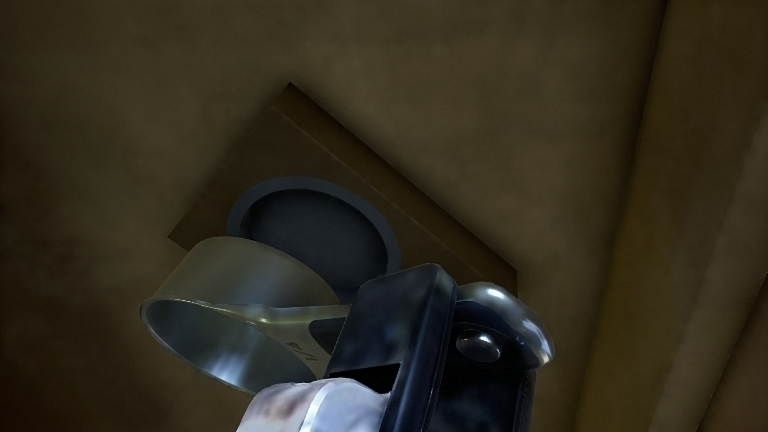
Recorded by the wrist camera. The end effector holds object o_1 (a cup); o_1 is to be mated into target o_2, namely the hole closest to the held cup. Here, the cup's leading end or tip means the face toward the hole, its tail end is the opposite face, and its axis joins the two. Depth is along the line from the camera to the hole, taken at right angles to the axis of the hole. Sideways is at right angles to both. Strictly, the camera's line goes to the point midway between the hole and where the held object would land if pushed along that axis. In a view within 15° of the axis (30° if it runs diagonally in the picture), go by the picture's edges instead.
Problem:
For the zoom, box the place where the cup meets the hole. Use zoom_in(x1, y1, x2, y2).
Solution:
zoom_in(120, 112, 440, 432)
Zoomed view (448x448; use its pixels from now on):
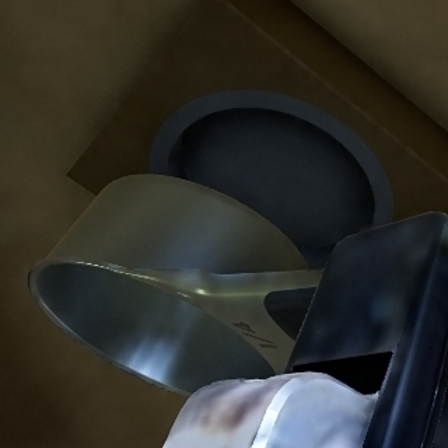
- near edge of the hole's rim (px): (306, 120)
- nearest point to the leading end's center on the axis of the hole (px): (237, 269)
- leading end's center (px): (208, 245)
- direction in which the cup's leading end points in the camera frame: [0.31, -0.73, 0.61]
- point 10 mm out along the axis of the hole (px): (258, 222)
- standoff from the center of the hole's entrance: 27.1 mm

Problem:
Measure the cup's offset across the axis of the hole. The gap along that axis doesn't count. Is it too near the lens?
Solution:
Yes
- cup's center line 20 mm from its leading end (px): (167, 319)
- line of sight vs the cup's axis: 65 degrees

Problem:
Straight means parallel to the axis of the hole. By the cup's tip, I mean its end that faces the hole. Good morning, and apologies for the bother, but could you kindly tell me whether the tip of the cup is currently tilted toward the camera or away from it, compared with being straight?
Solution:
Toward
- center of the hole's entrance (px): (269, 196)
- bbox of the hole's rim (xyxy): [166, 107, 374, 272]
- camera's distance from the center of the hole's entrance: 20.3 cm
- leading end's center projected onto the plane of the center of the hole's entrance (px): (244, 174)

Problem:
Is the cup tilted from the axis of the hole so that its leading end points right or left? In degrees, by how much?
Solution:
3 degrees right

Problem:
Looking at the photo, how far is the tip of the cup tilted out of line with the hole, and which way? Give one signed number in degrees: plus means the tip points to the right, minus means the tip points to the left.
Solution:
3°
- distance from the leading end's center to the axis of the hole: 9.4 mm
